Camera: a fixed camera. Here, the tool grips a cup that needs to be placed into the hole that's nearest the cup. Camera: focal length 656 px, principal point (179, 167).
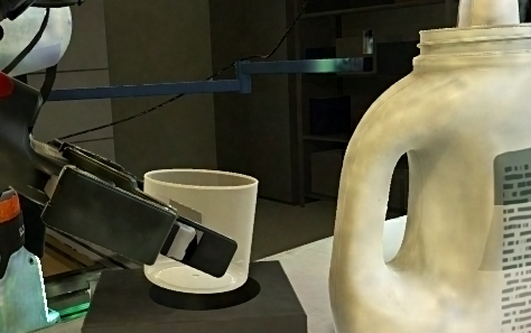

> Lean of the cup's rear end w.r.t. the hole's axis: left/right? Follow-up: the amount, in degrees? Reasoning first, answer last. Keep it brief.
Leading end at (195, 278)
50 mm back along its center line: (200, 194)
If it were straight, that would be at (190, 194)
The difference has a component of 9.5 px right
At about 1.75 px/mm, that's 9.5 / 1.75 = 5.4 mm
Its rear end leans asin(5.4 / 50) = 6° that way, so its leading end points left
Answer: 6° right
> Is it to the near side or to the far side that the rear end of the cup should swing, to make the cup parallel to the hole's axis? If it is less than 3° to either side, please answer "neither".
neither
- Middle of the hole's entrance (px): (204, 289)
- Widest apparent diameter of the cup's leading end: 99 px
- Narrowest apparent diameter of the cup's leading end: 30 px
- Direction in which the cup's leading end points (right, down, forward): [-0.05, 0.99, 0.13]
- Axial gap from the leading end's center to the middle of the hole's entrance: 5.7 mm
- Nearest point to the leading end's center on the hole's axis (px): (203, 279)
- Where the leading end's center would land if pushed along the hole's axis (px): (196, 288)
